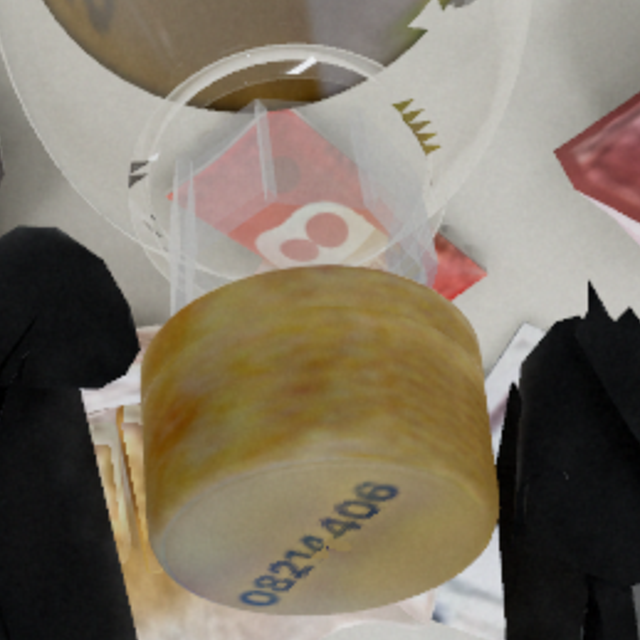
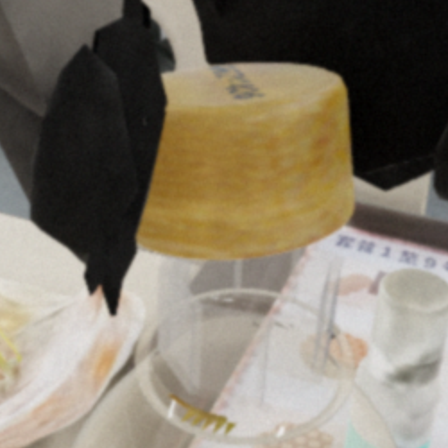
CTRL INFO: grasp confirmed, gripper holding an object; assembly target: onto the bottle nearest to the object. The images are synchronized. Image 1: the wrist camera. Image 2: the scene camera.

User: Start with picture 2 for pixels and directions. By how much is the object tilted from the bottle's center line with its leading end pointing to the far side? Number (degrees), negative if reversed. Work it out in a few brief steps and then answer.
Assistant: If it were straight, the object would be seen about 59° from end-on
It's seen about 69° from end-on
Its tail end leans 69 - 59 = 10° to the far side, so its leading end points to the near side
Answer: -10
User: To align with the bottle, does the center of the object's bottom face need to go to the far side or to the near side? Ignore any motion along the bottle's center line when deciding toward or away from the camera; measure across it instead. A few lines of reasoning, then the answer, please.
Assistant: Picture 2: leading end at (240, 214), bottle at (253, 263)
Picture 1: leading end at (310, 370), bottle at (304, 298)
Let g be the gap along the axis, d the offset away from picture 2's camera, and s the offset to the right in picture 2
s ≈ -2.1 mm
In picture 2 it looks 6.2 mm out along the axis: 0.82 g + 0.57 d + 0.01 s = 6.2
In picture 1 it looks -0.2 mm across the axis (right is positive): -0.73 d - 0.69 s = -0.2
Solving: g = 6.0 mm, d = 2.3 mm
Answer: near side
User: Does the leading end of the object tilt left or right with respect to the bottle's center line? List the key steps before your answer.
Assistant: Leading end at (240, 214)
10 mm back along its center line: (234, 139)
If it were straight, that would be at (246, 144)
The difference has a component of 12.3 px left
At about 8.12 px/mm, that's 12.3 / 8.12 = 1.5 mm
Its tail end leans asin(1.5 / 10) = 9° that way, so its leading end points right
Answer: right
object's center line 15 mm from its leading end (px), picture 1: (323, 522)
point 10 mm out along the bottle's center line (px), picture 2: (258, 196)
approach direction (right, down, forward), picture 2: [-0.09, 0.89, 0.46]
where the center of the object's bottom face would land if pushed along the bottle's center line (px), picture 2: (237, 252)
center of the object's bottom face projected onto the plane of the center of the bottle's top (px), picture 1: (304, 326)
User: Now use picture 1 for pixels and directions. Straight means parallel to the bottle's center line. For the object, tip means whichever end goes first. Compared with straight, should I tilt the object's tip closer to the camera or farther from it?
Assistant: Farther from the camera.
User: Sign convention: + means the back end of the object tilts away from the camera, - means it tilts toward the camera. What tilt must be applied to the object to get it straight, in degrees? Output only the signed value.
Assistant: -13
